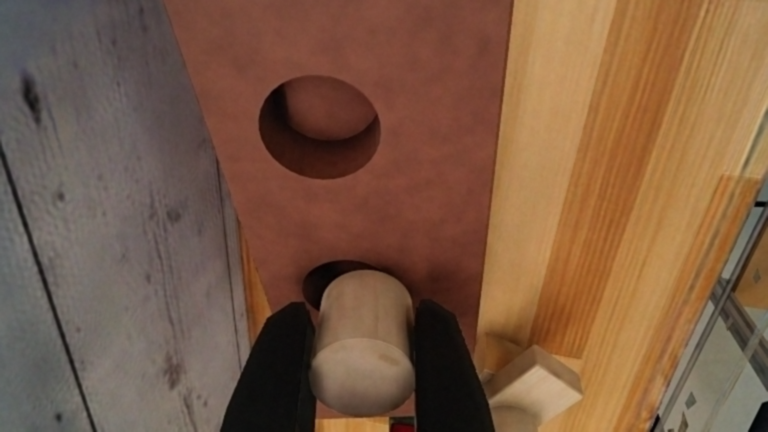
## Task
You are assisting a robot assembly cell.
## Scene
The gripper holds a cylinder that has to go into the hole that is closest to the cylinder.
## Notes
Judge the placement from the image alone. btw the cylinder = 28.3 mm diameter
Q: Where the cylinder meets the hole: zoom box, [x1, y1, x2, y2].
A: [270, 202, 500, 432]
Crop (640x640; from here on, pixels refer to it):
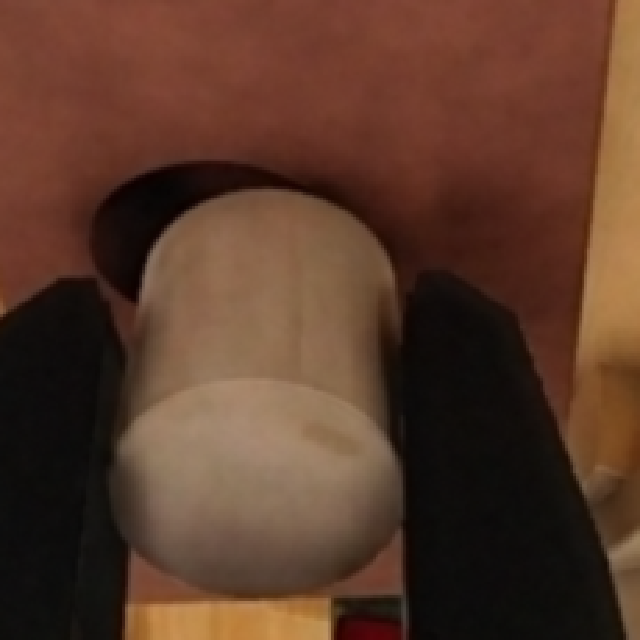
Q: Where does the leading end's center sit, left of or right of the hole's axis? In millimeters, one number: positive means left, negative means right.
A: -6.3
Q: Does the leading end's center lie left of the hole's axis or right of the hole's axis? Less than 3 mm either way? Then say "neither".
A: Right
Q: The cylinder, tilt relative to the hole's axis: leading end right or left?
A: Right
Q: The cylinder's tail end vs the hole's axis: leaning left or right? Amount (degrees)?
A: Left, 2 degrees
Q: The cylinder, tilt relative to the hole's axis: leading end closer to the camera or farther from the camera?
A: Farther
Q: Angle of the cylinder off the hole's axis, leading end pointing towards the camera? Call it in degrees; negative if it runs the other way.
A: -13
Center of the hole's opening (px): [215, 247]
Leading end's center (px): [269, 290]
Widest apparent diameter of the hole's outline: 254 px
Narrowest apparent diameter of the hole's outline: 161 px
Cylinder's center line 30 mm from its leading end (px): [256, 495]
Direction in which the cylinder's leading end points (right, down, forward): [0.01, -0.48, 0.88]
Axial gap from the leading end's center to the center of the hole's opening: 5.9 mm
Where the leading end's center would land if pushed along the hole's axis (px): [270, 249]
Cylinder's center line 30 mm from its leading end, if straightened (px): [263, 541]
